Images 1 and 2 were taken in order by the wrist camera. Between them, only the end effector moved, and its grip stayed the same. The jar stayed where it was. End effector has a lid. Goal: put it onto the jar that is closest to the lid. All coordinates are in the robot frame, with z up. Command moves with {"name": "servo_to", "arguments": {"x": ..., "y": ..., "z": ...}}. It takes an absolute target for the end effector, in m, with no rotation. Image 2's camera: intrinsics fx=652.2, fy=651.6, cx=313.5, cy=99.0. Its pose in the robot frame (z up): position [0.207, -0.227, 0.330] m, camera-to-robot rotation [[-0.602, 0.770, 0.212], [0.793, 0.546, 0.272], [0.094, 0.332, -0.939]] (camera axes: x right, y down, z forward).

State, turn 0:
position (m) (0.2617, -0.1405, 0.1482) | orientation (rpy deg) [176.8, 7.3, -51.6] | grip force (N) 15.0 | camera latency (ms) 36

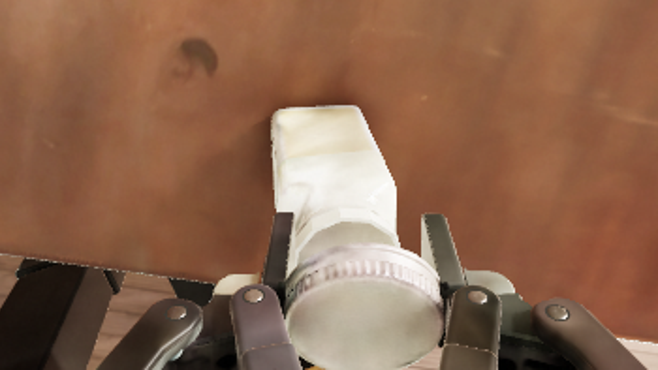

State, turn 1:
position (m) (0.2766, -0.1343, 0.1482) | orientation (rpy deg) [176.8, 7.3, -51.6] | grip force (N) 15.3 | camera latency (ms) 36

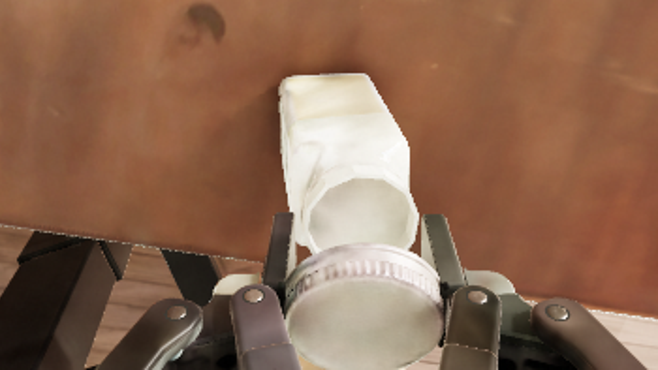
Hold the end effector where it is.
{"name": "servo_to", "arguments": {"x": 0.2766, "y": -0.1343, "z": 0.1482}}

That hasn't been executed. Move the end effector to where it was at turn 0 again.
{"name": "servo_to", "arguments": {"x": 0.2617, "y": -0.1405, "z": 0.1482}}

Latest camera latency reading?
36 ms
